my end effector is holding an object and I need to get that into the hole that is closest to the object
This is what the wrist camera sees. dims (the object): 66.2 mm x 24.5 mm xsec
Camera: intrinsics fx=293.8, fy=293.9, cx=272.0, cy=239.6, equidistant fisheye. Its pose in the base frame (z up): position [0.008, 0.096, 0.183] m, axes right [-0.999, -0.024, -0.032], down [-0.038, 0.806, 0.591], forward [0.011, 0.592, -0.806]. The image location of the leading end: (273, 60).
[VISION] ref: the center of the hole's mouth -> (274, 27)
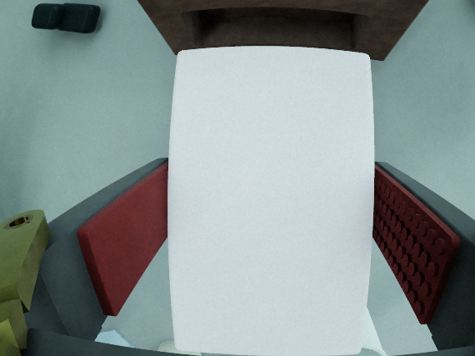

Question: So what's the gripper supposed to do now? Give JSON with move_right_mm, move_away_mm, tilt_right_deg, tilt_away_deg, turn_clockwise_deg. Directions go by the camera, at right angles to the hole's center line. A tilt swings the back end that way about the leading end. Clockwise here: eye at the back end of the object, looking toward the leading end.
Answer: {"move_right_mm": -0.1, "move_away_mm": -0.4, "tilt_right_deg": -1, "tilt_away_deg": -1, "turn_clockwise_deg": -1}
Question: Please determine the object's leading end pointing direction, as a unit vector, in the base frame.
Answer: [0.02, -0.87, -0.49]
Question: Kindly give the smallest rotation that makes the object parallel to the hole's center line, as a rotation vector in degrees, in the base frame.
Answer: [1, 0, -1]
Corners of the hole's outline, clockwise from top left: (179, 12), (370, 16), (353, 49), (196, 46)
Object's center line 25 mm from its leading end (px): (272, 122)
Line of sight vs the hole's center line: 55°
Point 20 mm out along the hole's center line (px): (272, 69)
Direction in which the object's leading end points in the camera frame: [0.02, -0.99, -0.12]
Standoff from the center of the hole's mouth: 15.6 mm
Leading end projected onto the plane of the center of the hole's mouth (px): (274, 27)
